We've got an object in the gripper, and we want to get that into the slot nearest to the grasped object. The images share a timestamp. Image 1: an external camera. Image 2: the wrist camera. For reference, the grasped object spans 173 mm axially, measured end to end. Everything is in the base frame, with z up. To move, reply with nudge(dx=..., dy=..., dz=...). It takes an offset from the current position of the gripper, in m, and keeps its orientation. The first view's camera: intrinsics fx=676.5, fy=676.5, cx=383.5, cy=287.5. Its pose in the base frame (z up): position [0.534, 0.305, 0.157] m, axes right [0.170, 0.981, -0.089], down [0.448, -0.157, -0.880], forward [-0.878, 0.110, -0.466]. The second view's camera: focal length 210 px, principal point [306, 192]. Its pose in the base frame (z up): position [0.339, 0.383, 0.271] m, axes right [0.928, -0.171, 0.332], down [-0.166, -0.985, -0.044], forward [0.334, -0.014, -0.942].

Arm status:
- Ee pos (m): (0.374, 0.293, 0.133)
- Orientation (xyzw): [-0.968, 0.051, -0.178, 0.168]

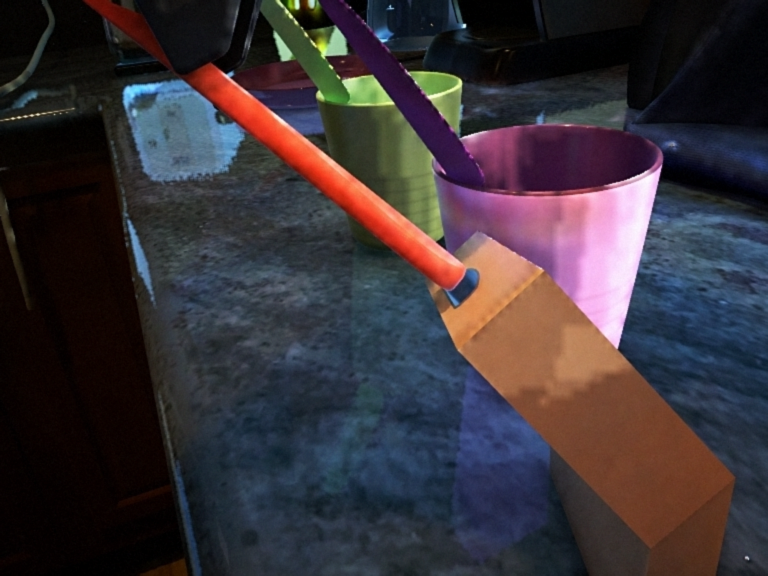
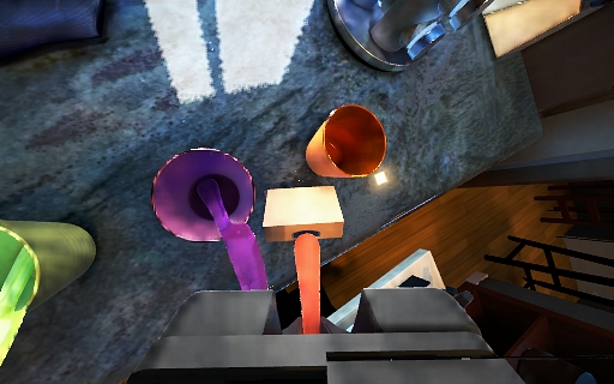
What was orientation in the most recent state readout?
[-0.968, 0.051, -0.178, 0.168]
